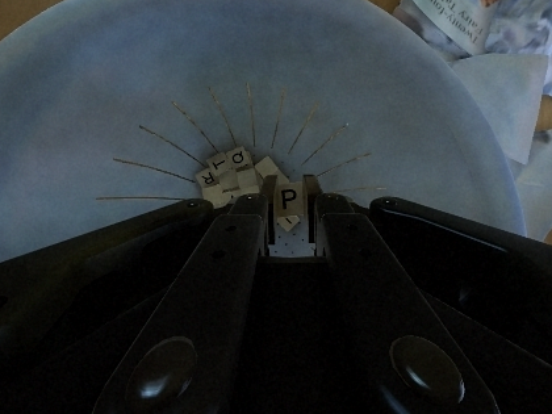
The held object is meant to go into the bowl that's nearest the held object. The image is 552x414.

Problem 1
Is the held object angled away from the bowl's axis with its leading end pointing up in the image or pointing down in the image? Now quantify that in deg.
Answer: Unclear from this view: somewhere between 7° down and 53° down. I'd look again from closer, or from another side.
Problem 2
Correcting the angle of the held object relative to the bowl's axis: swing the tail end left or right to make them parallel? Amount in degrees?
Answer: Unclear from this view: somewhere between 26° left and 20° right. A closer look or another angle would help.
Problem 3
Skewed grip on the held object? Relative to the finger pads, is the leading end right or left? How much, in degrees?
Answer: Unclear from this view: somewhere between 7° left and 32° right. A closer look or another angle would help.
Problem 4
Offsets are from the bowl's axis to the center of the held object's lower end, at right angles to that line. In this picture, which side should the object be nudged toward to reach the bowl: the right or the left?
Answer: It should be nudged toward the left.
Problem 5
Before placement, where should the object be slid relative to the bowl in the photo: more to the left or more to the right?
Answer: It should be slid more to the left.
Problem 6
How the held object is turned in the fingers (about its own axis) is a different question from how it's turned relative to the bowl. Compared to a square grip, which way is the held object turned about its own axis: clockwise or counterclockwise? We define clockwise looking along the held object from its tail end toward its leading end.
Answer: counterclockwise
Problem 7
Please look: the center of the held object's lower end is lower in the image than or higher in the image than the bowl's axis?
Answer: higher
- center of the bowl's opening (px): (249, 223)
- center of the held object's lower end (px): (290, 200)
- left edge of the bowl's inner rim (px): (89, 226)
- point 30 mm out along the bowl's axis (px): (245, 233)
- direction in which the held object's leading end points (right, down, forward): [0.02, 0.34, 0.94]
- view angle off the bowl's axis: 11°
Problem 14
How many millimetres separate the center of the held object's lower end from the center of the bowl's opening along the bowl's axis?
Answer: Unclear when looking along the axis: roughly 17 to 34 mm. A side view would help.
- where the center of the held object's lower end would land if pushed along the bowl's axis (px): (285, 197)
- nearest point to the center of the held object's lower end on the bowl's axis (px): (245, 233)
